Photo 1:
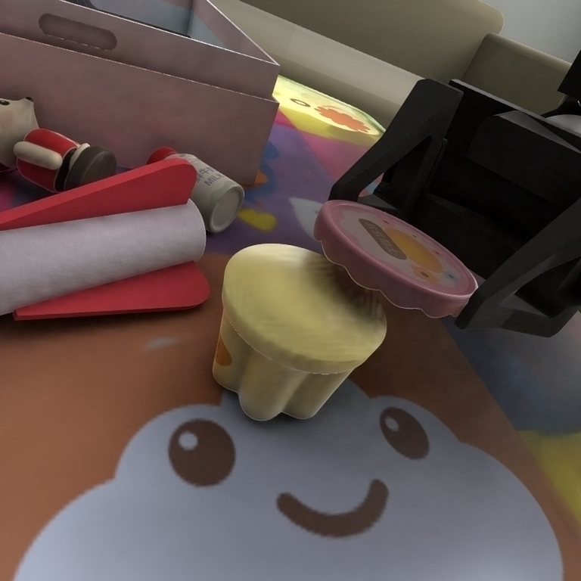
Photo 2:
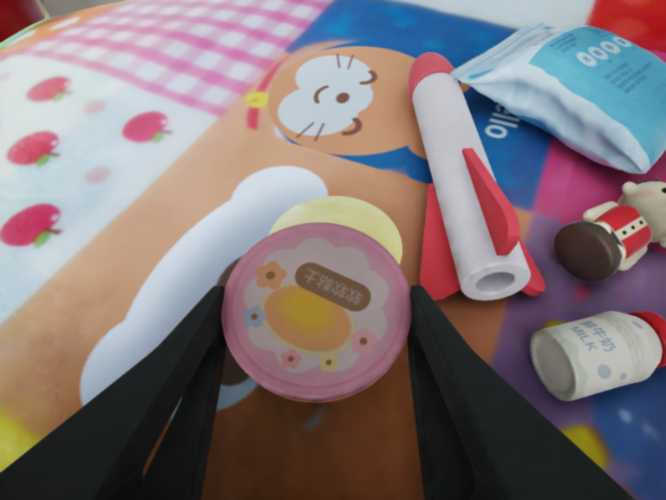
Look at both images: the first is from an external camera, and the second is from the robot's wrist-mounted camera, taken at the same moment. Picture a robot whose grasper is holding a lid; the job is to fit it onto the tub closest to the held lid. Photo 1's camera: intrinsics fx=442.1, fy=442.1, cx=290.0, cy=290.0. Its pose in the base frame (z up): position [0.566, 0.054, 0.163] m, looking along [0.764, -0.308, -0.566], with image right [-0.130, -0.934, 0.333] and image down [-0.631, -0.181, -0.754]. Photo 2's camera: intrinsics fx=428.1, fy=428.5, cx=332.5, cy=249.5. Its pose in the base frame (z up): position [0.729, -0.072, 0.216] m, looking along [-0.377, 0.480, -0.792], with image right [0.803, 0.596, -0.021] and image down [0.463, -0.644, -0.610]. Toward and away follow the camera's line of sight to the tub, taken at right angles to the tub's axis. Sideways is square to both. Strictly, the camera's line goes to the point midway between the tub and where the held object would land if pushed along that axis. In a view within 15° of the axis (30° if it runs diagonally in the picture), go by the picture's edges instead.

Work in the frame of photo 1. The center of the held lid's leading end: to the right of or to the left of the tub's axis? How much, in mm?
right, 17.9 mm

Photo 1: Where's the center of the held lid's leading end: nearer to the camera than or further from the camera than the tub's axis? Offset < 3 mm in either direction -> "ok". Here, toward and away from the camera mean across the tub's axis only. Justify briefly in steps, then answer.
Photo 1: bottom at [387, 264], tub at [308, 294]
Photo 2: bottom at [317, 310], tub at [333, 244]
Let g be the gap along the axis, d the offset away from photo 1's camera, and s the offset to the right in photo 1
s ≈ 17.9 mm
In photo 1 it looks 20.8 mm out along the axis: 0.83 g + 0.56 d - 0.05 s = 20.8
In photo 2 it looks -20.9 mm out along the axis: 0.62 g - 0.72 d - 0.3 s = -20.9
Solving: g = 7.3 mm, d = 27.9 mm
Final answer: further

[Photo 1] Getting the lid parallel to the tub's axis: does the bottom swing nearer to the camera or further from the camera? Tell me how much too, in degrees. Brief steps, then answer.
If it were straight, the lid would be seen about 64° from end-on
It's seen about 71° from end-on
Its tail end leans 71 - 64 = 7° further from the camera, so its bottom points nearer to the camera
Final answer: further, 7°
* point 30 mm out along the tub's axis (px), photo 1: [348, 208]
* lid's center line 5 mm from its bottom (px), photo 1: [395, 252]
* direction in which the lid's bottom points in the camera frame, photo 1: [-0.40, 0.78, 0.48]
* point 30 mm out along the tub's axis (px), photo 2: [331, 187]
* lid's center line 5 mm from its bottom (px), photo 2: [317, 304]
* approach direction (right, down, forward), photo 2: [0.02, 0.61, 0.79]
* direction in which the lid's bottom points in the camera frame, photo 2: [0.01, 0.51, 0.86]
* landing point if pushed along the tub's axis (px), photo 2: [318, 321]
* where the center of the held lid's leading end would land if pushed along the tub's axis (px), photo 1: [378, 280]
